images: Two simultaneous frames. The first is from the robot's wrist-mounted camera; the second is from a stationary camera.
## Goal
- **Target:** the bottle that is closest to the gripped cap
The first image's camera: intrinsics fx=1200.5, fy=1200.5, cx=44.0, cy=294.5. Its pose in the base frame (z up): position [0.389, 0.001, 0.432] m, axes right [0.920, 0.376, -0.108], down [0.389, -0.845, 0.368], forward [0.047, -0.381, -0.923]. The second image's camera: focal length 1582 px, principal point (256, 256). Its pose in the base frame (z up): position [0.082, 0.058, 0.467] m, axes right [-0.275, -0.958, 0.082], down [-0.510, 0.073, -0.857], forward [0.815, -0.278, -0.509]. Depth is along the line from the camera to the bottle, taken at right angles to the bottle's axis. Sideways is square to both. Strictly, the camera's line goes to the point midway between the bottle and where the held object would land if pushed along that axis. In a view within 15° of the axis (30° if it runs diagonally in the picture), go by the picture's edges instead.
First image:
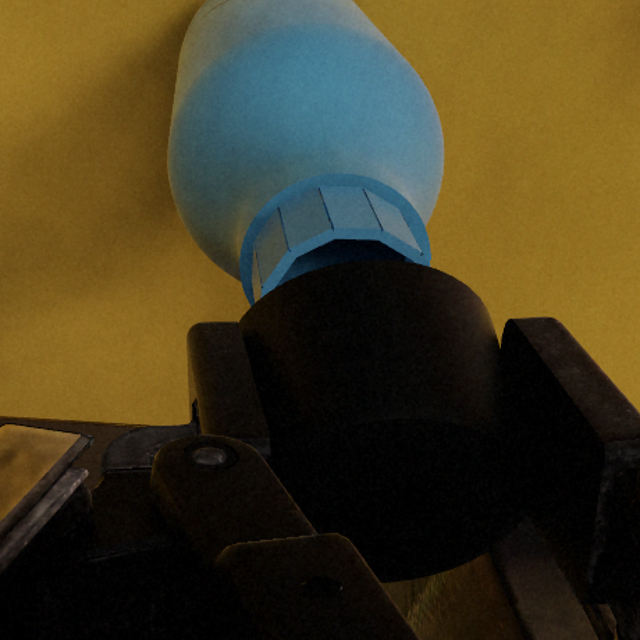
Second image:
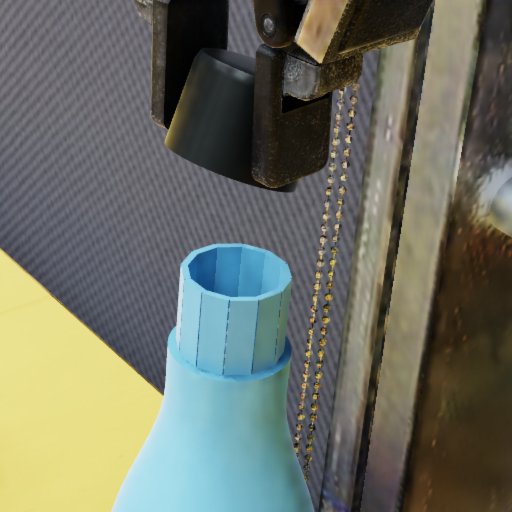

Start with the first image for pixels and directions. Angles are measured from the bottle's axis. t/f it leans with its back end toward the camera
false
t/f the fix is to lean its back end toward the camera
true
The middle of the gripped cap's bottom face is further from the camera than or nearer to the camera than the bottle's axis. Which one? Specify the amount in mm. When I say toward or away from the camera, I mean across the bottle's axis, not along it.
nearer, 10.3 mm
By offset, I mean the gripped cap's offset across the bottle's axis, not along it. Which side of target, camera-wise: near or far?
Near.
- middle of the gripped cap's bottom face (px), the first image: (357, 353)
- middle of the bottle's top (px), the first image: (349, 312)
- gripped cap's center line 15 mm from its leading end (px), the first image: (373, 436)
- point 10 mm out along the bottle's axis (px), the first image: (357, 335)
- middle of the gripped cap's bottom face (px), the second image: (230, 166)
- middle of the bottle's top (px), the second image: (236, 270)
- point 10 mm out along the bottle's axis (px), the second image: (239, 240)
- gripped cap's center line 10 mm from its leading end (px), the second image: (242, 131)
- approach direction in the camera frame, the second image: [-0.08, 0.86, 0.51]
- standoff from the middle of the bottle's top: 38.3 mm
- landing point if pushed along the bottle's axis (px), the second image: (220, 287)
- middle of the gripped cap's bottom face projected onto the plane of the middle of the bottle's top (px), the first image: (328, 262)
